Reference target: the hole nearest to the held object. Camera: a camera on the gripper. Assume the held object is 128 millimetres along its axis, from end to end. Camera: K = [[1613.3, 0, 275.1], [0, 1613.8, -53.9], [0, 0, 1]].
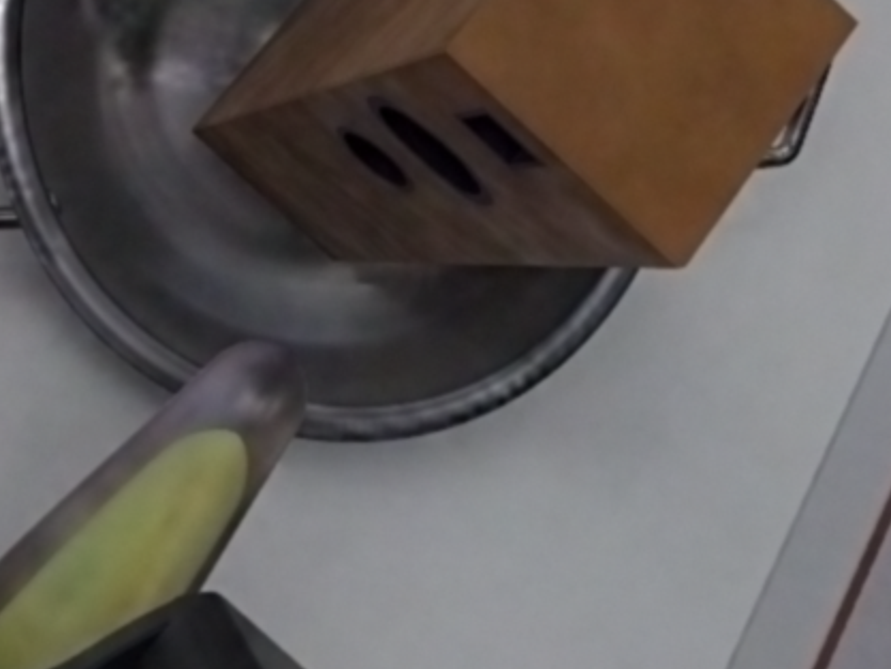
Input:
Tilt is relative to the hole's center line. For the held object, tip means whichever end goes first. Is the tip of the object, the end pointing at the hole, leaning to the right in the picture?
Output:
Yes

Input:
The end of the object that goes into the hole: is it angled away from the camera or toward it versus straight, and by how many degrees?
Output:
Toward the camera, 4°

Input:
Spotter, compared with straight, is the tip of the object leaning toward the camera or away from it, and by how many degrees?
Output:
Toward the camera, 4°

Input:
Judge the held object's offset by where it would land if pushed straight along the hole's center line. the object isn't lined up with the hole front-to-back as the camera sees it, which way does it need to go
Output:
forward, toward the camera

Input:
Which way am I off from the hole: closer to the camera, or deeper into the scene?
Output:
Deeper into the scene.

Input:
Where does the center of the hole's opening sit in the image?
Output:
[430, 150]

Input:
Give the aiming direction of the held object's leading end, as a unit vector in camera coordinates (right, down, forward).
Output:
[0.67, -0.70, 0.24]

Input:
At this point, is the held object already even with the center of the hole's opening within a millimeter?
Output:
no

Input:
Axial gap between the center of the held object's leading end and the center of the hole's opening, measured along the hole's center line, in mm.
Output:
24.2 mm

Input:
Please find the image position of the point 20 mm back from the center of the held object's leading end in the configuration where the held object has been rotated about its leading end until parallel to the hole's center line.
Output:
[160, 518]

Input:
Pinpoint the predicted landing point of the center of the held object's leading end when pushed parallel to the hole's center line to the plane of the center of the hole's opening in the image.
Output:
[438, 167]

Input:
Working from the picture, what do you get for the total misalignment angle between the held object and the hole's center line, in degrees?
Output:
5 deg
